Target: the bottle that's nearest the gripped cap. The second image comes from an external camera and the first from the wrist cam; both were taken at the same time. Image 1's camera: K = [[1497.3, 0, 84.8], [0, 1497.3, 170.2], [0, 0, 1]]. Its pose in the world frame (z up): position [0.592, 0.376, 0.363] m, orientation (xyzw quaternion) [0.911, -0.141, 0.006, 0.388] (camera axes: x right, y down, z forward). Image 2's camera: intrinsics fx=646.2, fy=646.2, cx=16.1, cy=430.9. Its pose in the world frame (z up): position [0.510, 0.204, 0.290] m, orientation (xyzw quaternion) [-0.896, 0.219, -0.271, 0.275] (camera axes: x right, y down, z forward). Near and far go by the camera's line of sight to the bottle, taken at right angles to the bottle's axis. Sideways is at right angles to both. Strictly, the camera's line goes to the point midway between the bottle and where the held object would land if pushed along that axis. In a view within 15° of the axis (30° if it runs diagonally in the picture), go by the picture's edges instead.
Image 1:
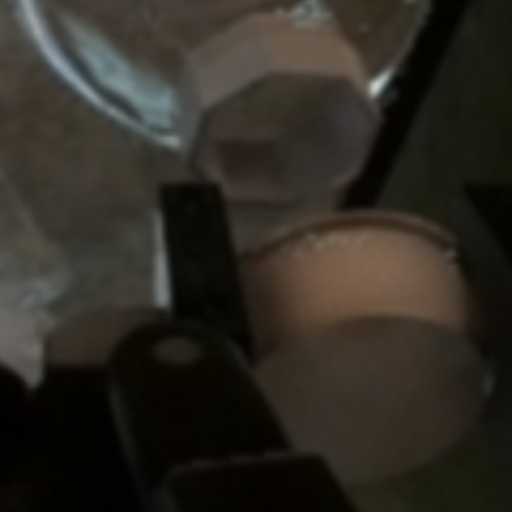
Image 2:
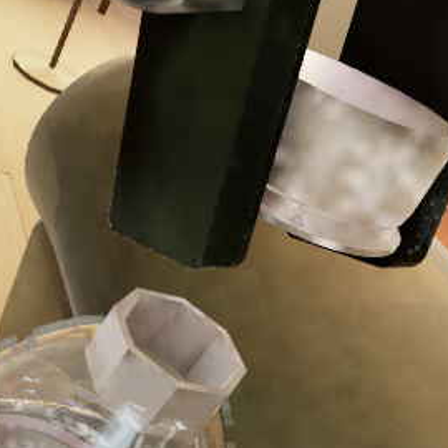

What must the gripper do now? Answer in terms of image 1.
Tilt the gripped cap's rear end 5.8° away from the camera, pivoting on its leading end. Move the gripped cap 0.6 mm left. Then slide it straight on.
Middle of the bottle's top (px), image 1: [282, 144]
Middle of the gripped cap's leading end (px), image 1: [339, 310]
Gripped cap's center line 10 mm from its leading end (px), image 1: [359, 377]
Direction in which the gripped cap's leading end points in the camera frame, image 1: [-0.07, -0.64, 0.76]
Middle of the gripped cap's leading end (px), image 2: [290, 194]
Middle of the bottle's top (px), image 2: [180, 339]
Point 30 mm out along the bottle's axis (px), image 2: [304, 176]
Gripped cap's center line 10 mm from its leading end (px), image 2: [337, 120]
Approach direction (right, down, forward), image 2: [-0.36, 0.61, 0.70]
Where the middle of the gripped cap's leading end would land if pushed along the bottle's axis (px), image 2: [181, 337]
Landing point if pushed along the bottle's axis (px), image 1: [287, 141]
